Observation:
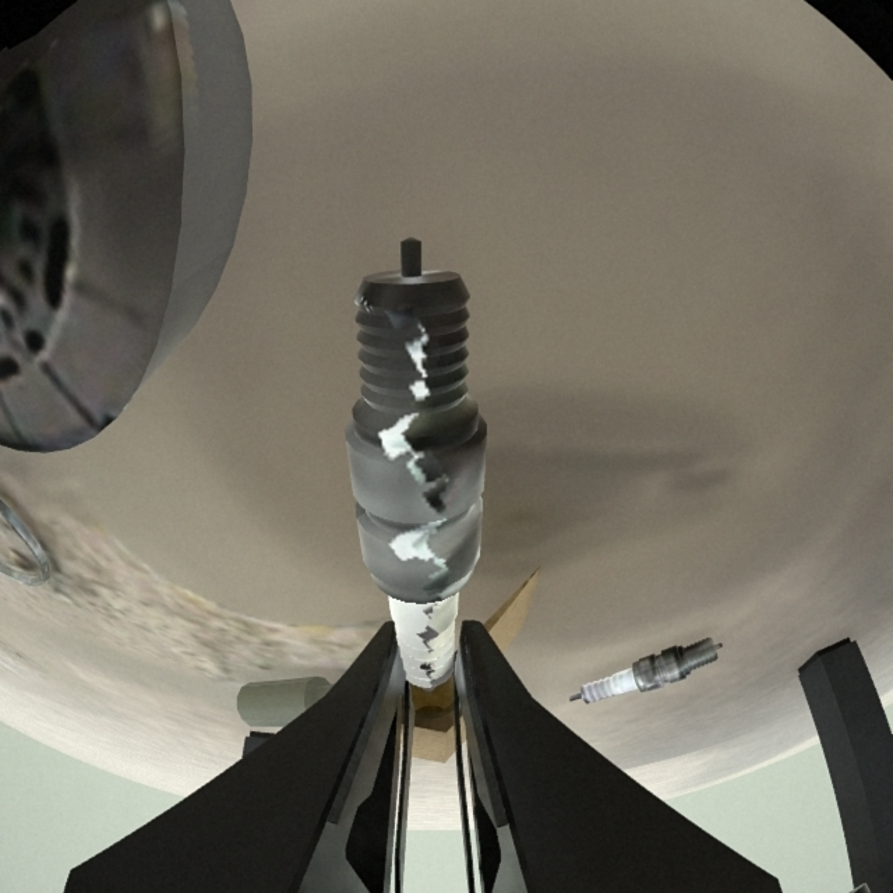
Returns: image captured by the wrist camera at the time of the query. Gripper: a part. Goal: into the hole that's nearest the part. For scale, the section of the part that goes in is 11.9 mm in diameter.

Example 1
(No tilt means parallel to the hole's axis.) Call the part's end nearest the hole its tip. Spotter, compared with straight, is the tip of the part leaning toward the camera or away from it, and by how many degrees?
Toward the camera, 10°

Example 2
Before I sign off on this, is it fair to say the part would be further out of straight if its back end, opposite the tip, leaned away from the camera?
Yes

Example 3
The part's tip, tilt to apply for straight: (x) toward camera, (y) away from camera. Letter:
y

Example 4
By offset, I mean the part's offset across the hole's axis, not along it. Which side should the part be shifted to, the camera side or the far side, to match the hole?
The far side, 4.7 mm.

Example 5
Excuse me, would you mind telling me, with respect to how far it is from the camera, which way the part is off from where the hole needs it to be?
Too near the camera

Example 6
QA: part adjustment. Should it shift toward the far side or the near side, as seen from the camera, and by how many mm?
Far side, 4.7 mm
